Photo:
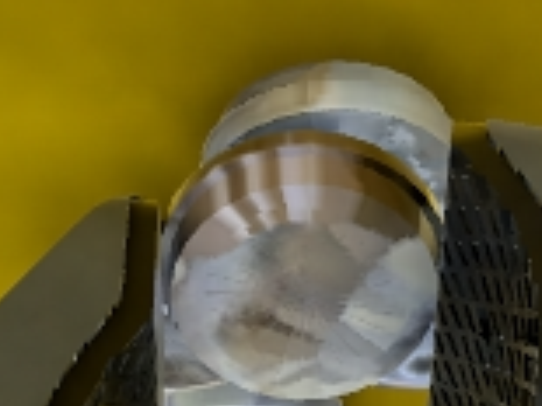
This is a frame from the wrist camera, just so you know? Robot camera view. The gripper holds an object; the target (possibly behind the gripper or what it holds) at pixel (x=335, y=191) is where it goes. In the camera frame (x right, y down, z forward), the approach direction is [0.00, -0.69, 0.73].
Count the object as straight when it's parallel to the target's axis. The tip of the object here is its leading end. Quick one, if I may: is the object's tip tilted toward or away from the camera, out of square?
Away

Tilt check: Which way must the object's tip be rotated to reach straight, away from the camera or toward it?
The tip must be rotated 19° toward the camera.

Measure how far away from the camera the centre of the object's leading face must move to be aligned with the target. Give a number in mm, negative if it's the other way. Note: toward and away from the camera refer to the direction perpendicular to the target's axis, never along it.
3.0

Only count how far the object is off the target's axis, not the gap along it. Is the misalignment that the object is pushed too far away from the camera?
No

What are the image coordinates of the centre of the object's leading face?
(302, 249)

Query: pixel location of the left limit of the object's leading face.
(158, 254)

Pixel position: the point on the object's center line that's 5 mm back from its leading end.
(304, 284)

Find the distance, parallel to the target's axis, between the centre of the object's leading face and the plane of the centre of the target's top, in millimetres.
8.4 mm

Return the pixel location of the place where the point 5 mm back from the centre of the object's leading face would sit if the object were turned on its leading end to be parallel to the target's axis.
(303, 297)

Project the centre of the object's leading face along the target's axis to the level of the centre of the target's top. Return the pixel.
(301, 173)

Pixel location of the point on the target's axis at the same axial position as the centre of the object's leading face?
(337, 267)
